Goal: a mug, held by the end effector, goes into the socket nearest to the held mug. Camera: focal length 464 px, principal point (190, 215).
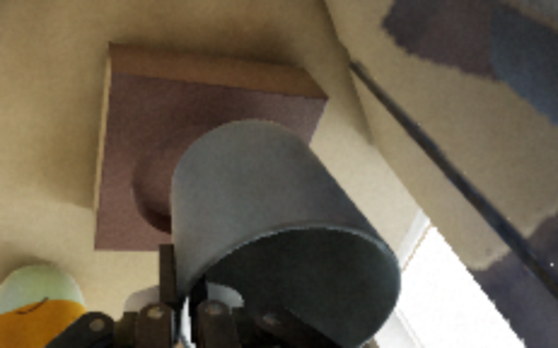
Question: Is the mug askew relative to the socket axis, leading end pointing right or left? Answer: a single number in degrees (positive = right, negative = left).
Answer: 2

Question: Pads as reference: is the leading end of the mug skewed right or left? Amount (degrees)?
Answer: Left, 3°

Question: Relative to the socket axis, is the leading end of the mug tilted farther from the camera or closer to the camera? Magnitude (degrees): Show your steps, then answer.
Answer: Leading end at (243, 185)
50 mm back along its center line: (265, 246)
If it were straight, that would be at (271, 251)
The difference has a component of 6.1 px closer to the camera
At about 1.45 px/mm, that's 6.1 / 1.45 = 4.2 mm
Its rear end leans asin(4.2 / 50) = 5° that way, so its leading end points farther from the camera
Answer: Farther, 5°

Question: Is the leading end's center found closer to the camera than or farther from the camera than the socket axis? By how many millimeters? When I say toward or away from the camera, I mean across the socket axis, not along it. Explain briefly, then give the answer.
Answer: Leading end at (243, 185), socket at (201, 185)
Gap along the axis ≈ 29.0 mm
Pushed straight in, it lands at (230, 155)
Its miss has a component of 18.5 px closer to the camera
Scale that way ≈ 1.33 px/mm
Offset = 18.5 / 1.33 = 13.9 mm
Answer: Closer, 13.9 mm
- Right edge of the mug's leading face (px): (313, 161)
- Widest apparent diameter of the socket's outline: 142 px
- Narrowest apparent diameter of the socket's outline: 109 px
